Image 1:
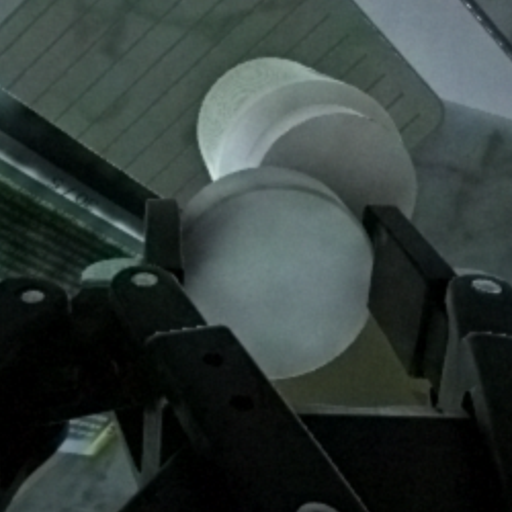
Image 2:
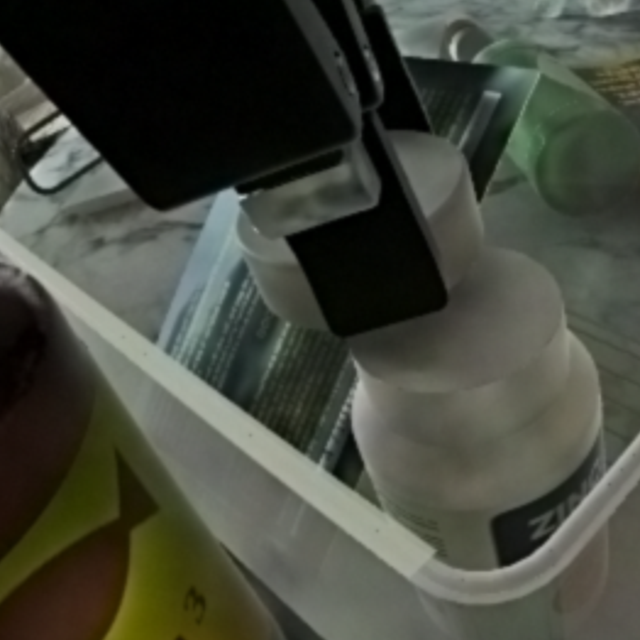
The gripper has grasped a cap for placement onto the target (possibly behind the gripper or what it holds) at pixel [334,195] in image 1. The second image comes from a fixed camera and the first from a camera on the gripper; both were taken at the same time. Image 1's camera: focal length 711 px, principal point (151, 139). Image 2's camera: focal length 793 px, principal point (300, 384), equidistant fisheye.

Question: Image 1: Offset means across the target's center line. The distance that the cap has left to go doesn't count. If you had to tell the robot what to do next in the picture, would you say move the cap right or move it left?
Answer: I'd say move it right.
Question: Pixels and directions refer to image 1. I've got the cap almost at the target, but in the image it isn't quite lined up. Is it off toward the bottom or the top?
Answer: bottom
